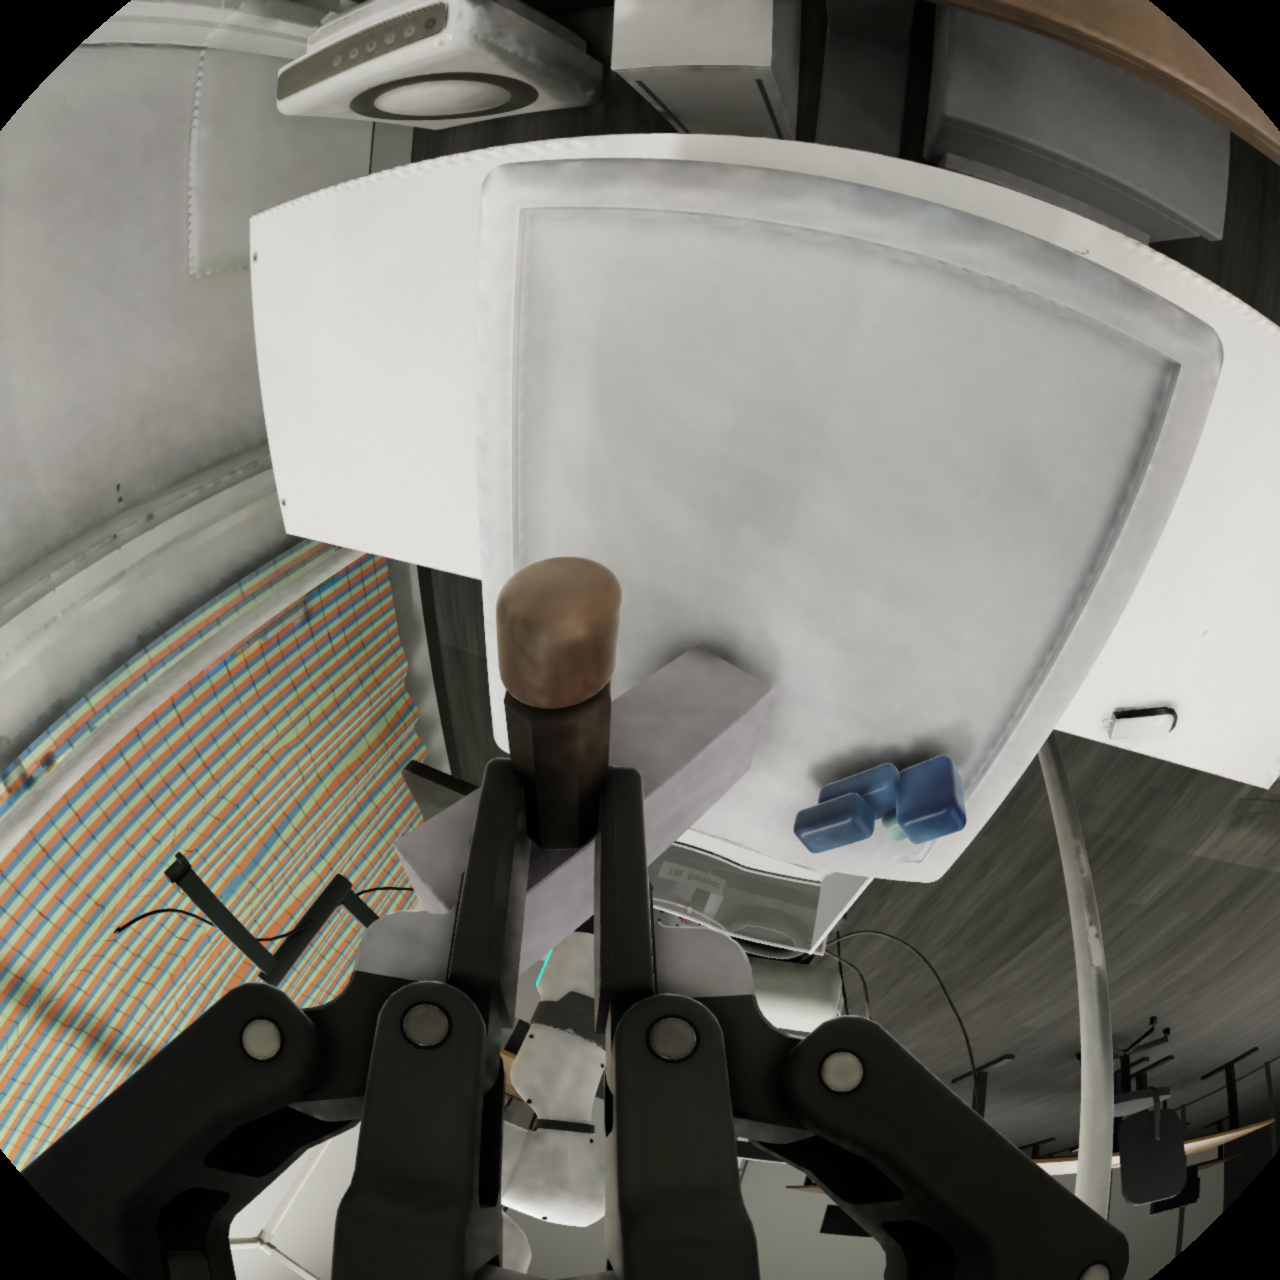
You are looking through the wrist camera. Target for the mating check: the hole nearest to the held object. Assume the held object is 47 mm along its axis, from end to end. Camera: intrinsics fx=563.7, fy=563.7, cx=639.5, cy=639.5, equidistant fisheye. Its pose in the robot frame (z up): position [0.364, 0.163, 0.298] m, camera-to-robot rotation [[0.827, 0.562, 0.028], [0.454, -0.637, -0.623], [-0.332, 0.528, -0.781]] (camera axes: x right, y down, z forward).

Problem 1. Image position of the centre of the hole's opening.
(509, 834)
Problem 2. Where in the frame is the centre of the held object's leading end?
(563, 820)
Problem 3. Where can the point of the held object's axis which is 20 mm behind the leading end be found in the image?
(558, 741)
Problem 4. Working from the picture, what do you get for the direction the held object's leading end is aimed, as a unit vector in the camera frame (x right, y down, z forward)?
[-0.06, 0.81, 0.58]
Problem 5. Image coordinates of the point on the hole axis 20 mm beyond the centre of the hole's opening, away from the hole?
(498, 766)
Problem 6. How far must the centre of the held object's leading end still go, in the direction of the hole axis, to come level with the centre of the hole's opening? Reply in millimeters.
10 mm
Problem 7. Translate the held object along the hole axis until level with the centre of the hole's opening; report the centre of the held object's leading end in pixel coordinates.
(565, 852)
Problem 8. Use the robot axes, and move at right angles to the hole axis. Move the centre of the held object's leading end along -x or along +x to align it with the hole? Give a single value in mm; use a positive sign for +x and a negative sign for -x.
-10
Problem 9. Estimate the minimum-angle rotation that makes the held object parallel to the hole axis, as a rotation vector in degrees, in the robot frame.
[0, 0, -1]
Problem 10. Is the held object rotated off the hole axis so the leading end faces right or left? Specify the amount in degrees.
1.0 degrees right
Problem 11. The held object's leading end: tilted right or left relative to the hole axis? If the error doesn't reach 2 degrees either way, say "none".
none
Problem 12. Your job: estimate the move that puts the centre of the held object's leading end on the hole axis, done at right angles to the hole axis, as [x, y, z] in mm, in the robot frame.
[-10.4, -4.7, 0.7]
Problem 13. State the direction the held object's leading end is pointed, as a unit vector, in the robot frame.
[0.42, -0.91, -0.01]
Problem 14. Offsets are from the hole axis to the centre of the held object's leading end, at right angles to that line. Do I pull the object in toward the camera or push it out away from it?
Push it out away from the camera, 5 mm.
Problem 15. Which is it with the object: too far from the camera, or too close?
Too close to the camera, 5 mm.
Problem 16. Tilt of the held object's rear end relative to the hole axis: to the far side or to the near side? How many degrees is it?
0.0 degrees
